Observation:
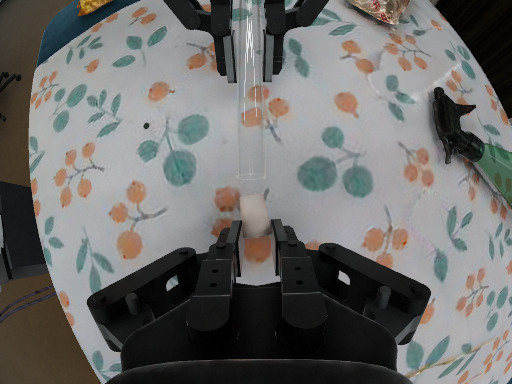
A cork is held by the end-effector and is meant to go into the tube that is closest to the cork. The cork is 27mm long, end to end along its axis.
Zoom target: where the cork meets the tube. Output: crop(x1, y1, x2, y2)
crop(210, 140, 320, 250)
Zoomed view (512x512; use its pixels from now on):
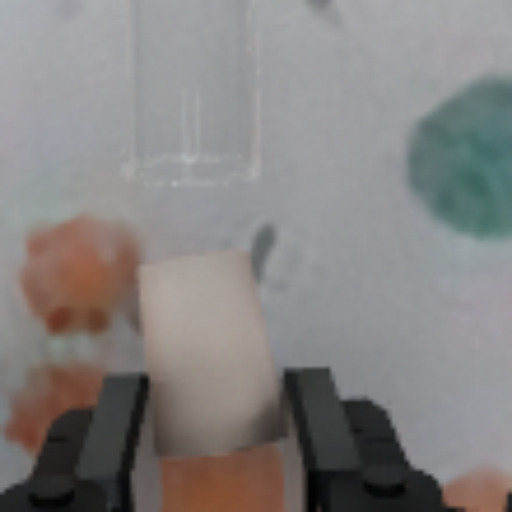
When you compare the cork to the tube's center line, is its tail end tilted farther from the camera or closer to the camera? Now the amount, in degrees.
farther, 3.3°
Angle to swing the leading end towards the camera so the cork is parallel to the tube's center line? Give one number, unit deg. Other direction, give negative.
-3.3
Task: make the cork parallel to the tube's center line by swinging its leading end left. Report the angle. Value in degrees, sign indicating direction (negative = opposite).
-8.2
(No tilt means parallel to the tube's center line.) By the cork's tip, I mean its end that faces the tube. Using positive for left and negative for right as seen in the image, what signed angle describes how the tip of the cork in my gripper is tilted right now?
8.2°
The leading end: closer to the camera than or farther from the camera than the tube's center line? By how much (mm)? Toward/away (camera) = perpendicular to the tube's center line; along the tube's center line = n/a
Can't tell exactly from this view: probably between 11.0 mm closer and 4.0 mm farther. A closer look or another angle would help.
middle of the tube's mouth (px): [192, 174]
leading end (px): [192, 257]
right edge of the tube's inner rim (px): [253, 173]
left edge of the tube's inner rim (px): [131, 175]
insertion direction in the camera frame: [-0.02, -0.99, 0.13]
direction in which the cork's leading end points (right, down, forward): [-0.16, -0.98, 0.07]
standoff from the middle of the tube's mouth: 11.7 mm
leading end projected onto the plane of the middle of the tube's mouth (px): [191, 176]
